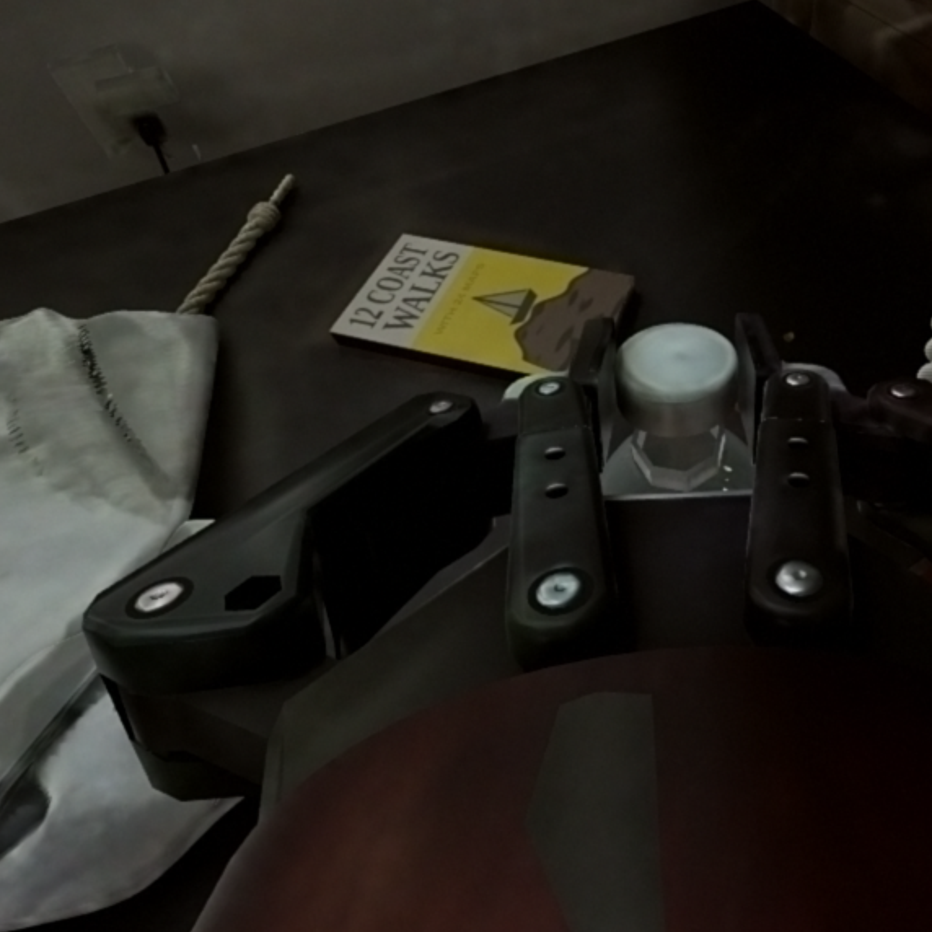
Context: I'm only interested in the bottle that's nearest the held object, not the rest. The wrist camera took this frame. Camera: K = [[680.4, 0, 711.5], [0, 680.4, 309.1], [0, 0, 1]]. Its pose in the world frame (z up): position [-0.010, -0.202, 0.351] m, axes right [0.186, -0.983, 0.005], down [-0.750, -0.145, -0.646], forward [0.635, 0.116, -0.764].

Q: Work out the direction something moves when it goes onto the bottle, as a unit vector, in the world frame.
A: [0.00, 0.00, -1.00]

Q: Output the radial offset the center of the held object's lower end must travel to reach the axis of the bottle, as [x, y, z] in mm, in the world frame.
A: [-3.2, -0.5, 0.0]

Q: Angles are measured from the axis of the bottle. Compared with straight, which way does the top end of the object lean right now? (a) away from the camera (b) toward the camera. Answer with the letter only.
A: a

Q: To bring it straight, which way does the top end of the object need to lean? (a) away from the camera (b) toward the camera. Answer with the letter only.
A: b

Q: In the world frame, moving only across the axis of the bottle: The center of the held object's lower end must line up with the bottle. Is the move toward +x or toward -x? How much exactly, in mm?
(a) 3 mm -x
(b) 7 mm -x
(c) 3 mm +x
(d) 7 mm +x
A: a

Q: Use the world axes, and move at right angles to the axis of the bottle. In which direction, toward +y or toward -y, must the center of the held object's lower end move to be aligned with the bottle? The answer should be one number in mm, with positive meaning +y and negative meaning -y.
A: 0

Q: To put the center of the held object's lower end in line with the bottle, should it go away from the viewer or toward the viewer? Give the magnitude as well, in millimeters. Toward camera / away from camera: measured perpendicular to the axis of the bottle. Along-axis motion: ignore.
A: Toward, 3 mm

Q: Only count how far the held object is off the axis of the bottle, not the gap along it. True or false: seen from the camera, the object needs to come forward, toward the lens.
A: True

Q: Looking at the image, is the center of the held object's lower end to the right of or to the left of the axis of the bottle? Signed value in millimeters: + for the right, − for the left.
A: 0

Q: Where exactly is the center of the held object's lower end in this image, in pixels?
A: (677, 395)

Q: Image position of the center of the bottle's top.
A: (678, 433)

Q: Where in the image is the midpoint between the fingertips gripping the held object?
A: (676, 350)

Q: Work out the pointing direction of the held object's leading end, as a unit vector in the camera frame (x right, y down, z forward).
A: [0.01, 0.83, 0.56]

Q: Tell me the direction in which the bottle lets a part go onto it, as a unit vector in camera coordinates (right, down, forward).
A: [-0.01, 0.65, 0.76]

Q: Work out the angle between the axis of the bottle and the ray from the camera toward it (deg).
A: 30°

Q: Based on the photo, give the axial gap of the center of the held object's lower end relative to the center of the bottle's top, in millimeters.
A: 13 mm

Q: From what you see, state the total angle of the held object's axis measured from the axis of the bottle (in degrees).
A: 16°
